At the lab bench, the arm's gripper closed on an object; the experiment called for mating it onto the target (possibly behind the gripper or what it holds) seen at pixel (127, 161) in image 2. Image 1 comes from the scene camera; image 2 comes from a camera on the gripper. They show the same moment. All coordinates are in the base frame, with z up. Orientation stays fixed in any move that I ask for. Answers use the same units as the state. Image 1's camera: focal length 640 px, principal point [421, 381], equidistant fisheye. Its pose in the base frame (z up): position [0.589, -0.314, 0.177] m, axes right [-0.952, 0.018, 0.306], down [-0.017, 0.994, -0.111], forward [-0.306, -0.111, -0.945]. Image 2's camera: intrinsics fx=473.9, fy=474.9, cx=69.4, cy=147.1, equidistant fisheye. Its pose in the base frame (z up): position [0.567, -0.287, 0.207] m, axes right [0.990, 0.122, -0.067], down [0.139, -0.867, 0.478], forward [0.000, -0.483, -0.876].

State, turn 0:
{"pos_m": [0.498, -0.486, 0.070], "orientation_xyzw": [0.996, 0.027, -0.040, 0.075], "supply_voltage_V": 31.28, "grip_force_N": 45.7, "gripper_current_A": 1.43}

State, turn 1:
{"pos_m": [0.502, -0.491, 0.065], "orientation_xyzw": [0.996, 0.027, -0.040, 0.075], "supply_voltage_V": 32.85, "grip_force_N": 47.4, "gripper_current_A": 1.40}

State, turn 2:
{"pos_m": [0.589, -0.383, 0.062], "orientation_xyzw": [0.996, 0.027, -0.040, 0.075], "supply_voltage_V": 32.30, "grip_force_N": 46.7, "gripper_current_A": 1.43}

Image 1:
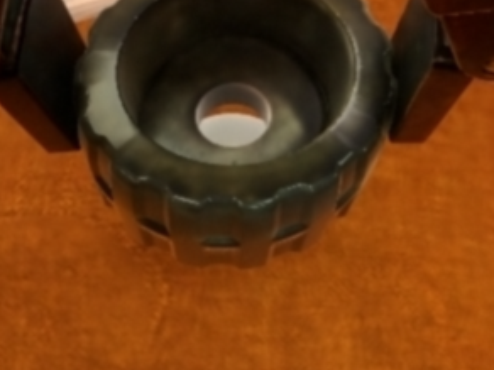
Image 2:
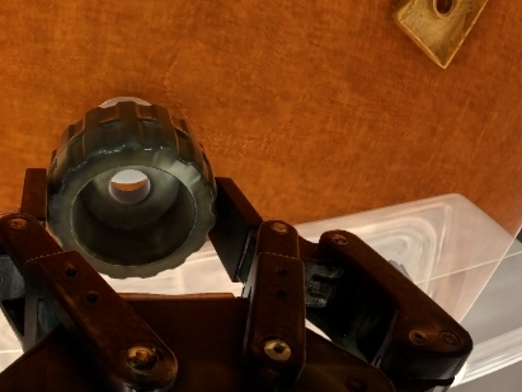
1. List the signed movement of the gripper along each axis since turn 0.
[0.091, 0.103, -0.008]

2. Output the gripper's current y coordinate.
-0.383 m

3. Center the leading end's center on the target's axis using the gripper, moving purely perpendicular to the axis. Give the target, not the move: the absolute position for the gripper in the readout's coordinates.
[0.589, -0.381, 0.062]
